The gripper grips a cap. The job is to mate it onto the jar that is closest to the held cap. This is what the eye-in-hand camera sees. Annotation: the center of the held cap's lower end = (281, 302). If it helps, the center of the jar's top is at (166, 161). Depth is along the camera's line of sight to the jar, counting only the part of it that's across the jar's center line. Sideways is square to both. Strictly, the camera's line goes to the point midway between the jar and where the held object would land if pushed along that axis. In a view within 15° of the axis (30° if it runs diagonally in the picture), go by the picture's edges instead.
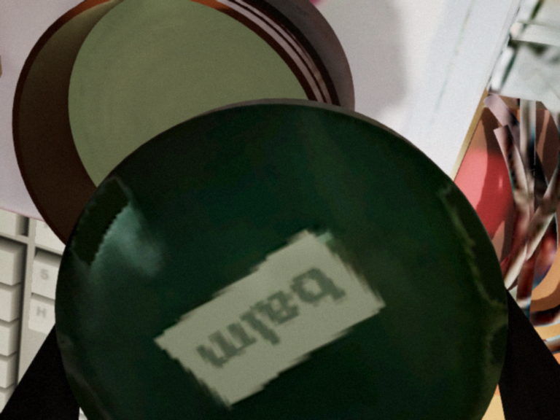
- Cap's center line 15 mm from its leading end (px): (276, 334)
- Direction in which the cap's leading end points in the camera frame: [0.06, -0.24, 0.97]
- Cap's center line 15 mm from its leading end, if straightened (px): (266, 348)
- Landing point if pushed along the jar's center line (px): (295, 257)
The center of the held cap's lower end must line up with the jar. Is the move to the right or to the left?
Left
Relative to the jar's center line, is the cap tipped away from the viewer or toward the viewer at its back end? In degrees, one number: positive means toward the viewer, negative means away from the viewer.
+13
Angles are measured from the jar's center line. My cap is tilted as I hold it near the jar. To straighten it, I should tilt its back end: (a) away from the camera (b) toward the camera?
a
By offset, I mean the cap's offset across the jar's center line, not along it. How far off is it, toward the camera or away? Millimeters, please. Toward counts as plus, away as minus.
-4.7 mm
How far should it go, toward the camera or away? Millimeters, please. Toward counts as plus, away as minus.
+4.7 mm
